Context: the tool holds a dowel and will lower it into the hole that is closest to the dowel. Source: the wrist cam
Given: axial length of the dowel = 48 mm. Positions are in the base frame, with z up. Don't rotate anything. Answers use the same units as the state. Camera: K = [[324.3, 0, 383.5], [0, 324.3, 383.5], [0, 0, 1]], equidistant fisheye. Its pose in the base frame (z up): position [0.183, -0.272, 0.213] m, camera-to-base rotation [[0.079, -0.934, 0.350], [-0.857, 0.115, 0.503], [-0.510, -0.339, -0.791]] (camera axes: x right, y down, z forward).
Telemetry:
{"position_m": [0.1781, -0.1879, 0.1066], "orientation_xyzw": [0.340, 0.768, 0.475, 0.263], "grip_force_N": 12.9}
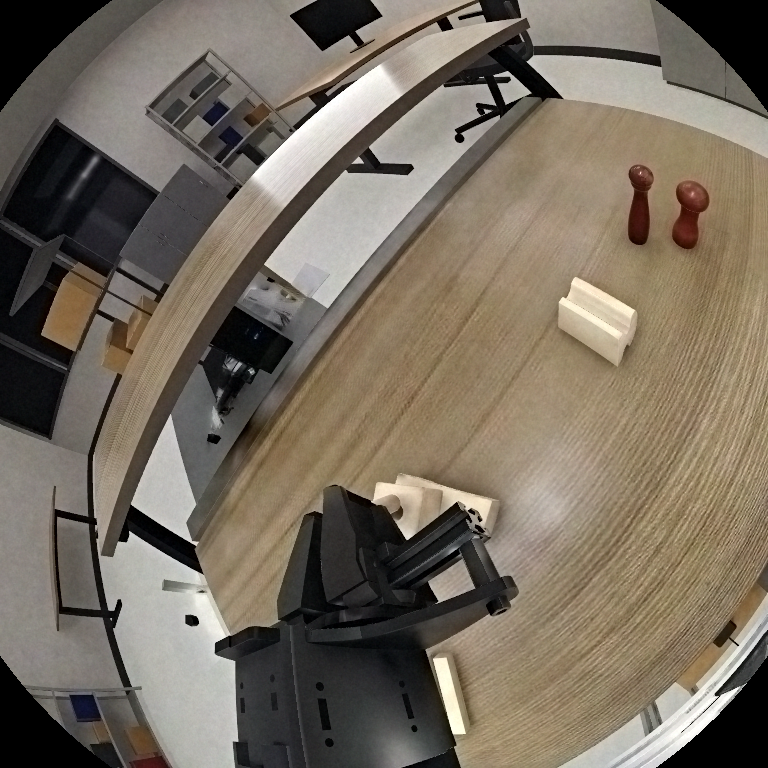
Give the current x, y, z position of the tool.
[0.1781, -0.1879, 0.1066]
